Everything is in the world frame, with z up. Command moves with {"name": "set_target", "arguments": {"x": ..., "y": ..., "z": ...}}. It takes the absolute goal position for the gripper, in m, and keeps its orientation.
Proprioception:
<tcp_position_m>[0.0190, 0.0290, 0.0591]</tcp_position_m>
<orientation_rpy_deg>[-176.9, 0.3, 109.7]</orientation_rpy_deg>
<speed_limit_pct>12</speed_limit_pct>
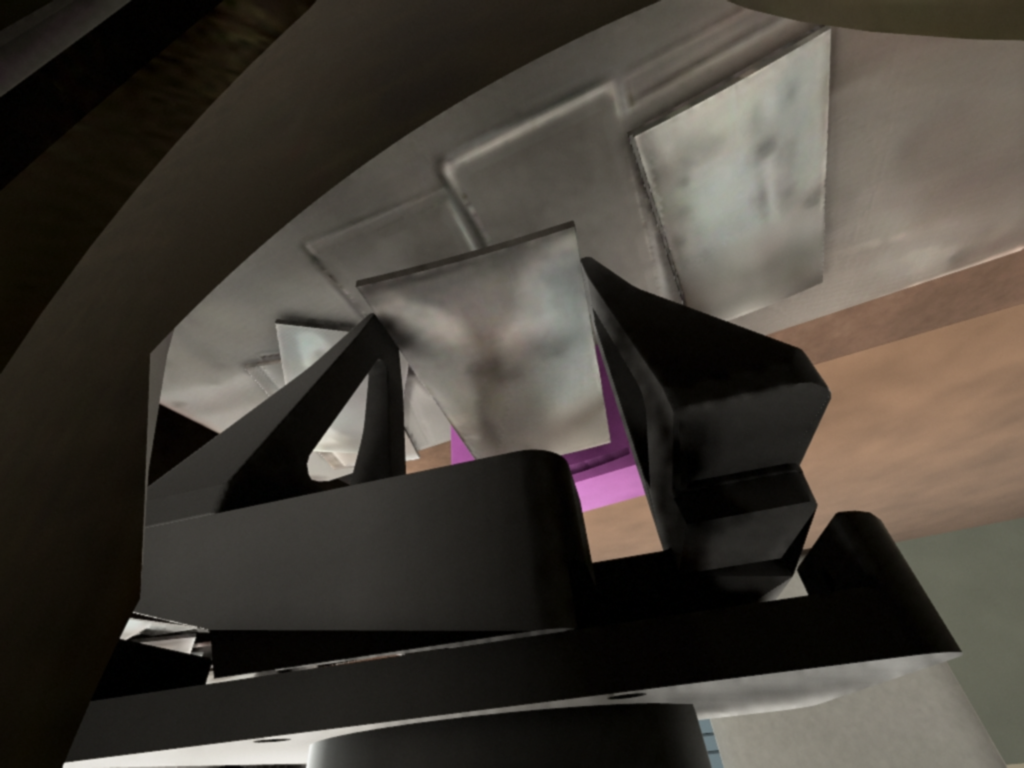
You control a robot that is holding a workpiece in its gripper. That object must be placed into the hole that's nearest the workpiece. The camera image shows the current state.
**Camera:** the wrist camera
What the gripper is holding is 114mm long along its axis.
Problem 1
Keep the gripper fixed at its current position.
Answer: {"name": "set_target", "arguments": {"x": 0.0190, "y": 0.0290, "z": 0.0591}}
